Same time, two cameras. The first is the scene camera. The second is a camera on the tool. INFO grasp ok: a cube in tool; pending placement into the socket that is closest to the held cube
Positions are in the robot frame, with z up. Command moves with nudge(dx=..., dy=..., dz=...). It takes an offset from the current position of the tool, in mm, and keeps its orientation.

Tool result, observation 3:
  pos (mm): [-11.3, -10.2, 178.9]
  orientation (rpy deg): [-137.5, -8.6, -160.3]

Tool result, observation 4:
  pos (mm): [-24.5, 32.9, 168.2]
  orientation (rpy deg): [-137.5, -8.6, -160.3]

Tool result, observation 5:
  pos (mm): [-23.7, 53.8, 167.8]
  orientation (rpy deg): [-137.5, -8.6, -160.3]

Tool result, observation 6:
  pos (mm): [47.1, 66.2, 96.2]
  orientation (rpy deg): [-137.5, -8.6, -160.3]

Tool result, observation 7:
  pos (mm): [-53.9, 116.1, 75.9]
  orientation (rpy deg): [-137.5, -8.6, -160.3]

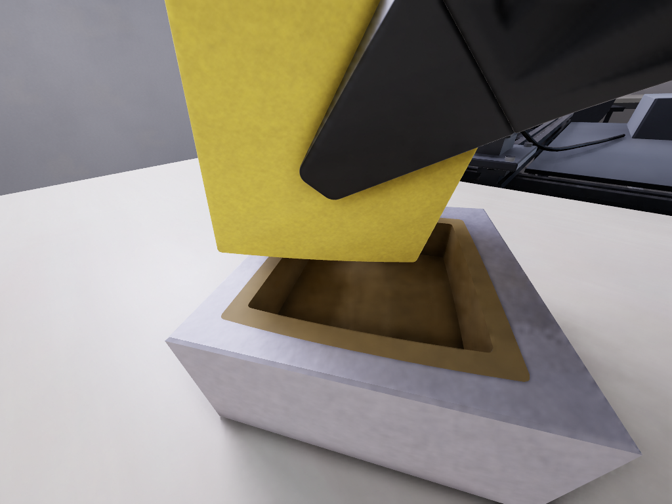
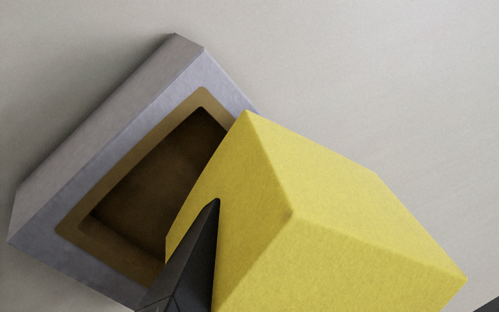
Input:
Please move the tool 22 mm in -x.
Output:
nudge(dx=-22.0, dy=0.0, dz=0.0)

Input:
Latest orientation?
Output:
[-137.5, -8.6, -160.3]
